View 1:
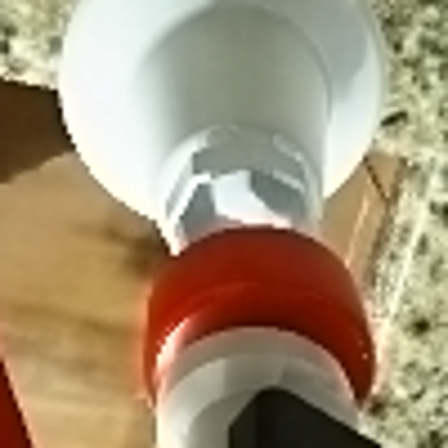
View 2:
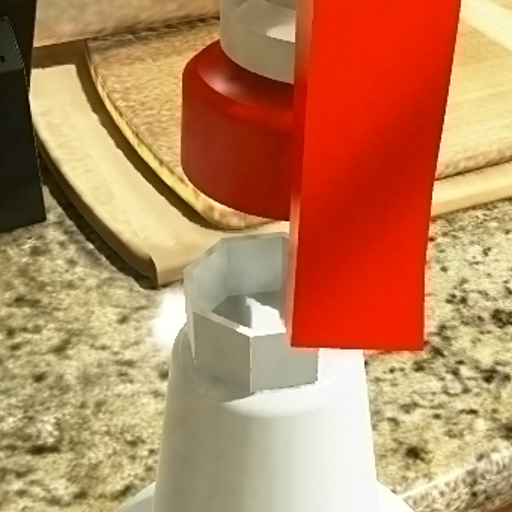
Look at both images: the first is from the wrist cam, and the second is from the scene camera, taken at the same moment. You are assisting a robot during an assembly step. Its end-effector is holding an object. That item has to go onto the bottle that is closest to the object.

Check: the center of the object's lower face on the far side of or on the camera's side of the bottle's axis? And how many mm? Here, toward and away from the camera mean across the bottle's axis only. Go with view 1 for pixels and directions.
5 mm to the far side
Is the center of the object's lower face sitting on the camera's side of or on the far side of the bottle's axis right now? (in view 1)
Far side
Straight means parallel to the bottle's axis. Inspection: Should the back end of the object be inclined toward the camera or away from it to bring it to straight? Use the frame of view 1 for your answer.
The back end should be inclined 4° toward the camera.
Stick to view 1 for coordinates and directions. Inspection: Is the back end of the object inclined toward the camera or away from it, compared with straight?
The back end is inclined 4° away from the camera.
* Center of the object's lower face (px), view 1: [254, 318]
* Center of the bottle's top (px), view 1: [244, 233]
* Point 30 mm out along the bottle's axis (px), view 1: [257, 328]
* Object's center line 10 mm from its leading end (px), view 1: [258, 359]
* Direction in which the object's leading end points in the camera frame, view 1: [-0.01, -0.41, 0.91]
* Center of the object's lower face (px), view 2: [291, 162]
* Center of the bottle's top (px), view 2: [267, 280]
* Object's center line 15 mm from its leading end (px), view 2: [300, 68]
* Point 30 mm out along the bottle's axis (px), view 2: [269, 111]
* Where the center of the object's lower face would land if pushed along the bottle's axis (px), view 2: [289, 268]
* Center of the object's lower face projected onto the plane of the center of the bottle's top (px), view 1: [245, 258]
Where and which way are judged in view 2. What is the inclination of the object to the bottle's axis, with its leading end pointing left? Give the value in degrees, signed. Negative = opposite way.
4
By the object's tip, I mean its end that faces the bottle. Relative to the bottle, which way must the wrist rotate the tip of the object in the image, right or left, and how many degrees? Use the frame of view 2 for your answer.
Right, 4 degrees
